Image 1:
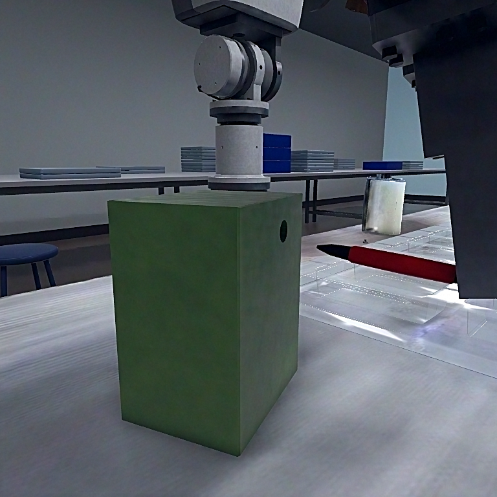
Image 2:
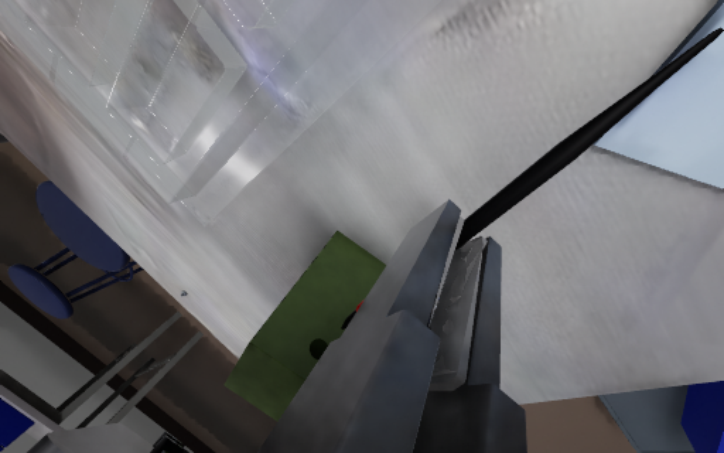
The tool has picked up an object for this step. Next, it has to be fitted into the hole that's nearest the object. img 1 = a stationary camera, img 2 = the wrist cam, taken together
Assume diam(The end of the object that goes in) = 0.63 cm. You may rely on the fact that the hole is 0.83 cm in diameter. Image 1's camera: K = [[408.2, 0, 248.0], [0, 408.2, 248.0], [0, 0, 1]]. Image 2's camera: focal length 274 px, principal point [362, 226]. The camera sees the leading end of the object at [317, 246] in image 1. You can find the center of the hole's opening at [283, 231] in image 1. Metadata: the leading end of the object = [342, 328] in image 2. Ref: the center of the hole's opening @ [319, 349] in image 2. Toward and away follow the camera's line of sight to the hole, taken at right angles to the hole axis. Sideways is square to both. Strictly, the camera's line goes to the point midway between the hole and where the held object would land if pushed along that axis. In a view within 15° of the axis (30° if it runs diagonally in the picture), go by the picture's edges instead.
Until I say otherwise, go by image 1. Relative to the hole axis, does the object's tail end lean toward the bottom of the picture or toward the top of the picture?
down
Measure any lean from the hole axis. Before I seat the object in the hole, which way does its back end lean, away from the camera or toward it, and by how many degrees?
Toward the camera, by 6 degrees.
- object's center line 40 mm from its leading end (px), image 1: [441, 272]
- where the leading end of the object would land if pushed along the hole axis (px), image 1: [281, 243]
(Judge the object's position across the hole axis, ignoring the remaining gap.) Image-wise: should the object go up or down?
Up
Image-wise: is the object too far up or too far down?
Too far down
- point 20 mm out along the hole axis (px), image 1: [338, 235]
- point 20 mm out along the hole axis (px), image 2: [342, 326]
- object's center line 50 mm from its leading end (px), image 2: [442, 249]
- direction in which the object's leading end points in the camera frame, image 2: [-0.60, 0.63, 0.50]
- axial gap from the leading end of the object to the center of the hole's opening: 13.1 mm
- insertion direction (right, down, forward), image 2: [-0.48, 0.66, 0.58]
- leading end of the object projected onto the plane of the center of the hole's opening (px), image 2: [327, 342]
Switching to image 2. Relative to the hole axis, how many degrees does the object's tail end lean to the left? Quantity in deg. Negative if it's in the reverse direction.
-5
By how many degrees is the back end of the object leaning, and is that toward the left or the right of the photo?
5°, toward the right.
